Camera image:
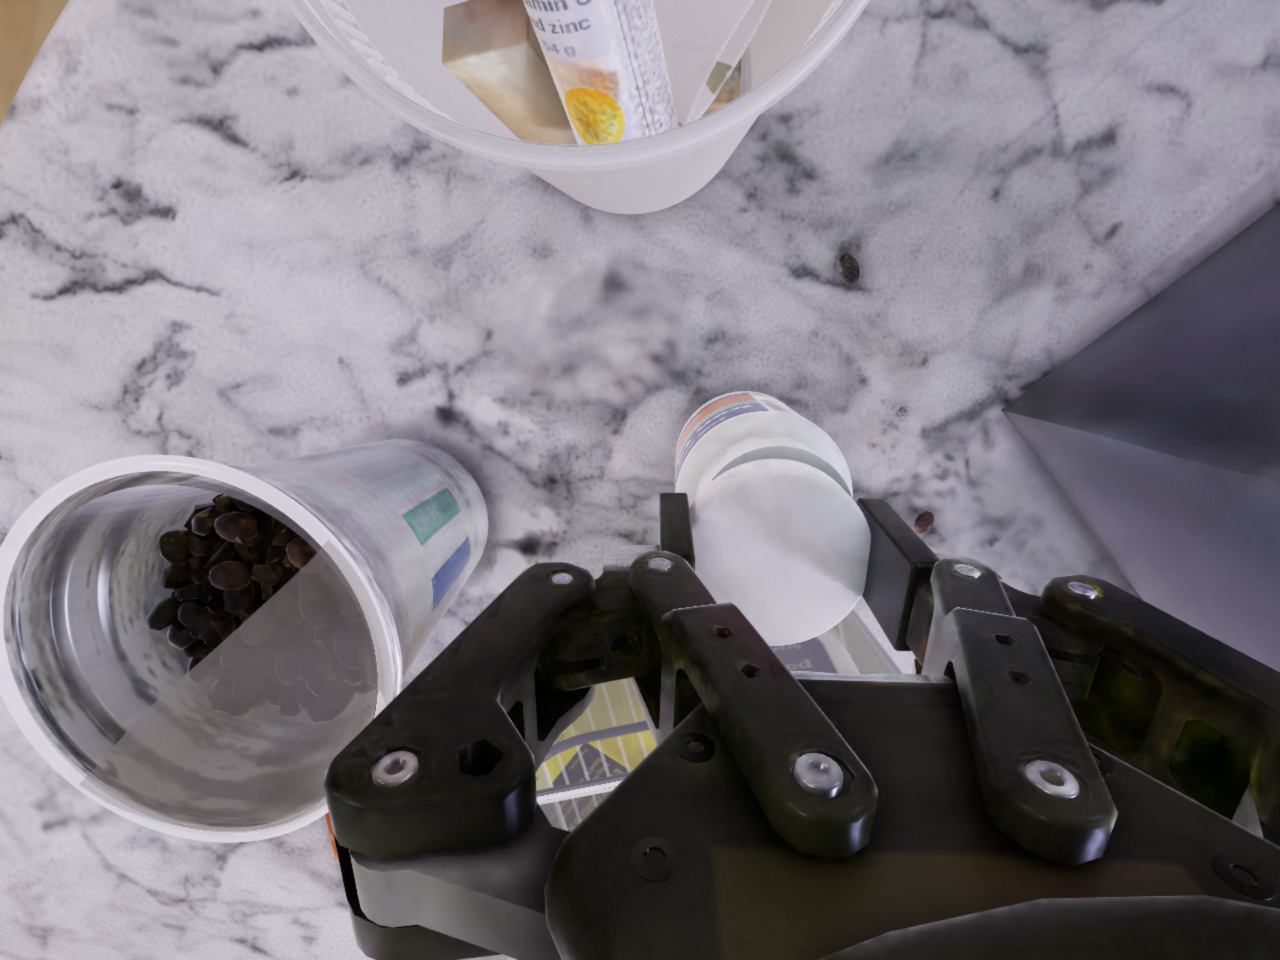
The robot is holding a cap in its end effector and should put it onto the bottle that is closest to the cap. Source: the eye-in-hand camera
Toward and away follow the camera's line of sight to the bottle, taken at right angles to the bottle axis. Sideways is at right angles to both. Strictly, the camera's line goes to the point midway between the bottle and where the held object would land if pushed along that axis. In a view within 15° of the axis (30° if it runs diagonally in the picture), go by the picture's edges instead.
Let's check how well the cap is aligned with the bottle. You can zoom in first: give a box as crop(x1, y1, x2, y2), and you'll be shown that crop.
crop(640, 420, 960, 740)
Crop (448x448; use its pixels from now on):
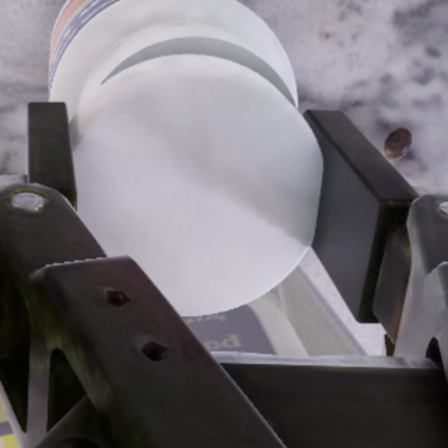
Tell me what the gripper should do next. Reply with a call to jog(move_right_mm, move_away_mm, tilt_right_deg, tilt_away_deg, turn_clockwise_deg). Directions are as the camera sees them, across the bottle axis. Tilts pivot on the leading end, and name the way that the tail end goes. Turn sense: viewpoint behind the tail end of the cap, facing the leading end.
jog(3.9, -4.0, 0, -4, 0)
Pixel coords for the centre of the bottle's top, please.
(190, 145)
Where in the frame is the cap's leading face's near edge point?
(129, 66)
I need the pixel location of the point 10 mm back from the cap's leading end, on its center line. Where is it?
(190, 198)
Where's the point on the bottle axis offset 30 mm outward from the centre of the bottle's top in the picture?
(219, 202)
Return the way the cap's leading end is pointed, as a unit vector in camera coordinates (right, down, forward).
[0.03, -0.29, 0.96]
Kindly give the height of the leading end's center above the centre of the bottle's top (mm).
2.2
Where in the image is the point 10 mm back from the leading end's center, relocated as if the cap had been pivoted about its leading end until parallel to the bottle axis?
(189, 194)
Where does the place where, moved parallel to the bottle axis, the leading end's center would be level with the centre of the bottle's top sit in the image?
(179, 172)
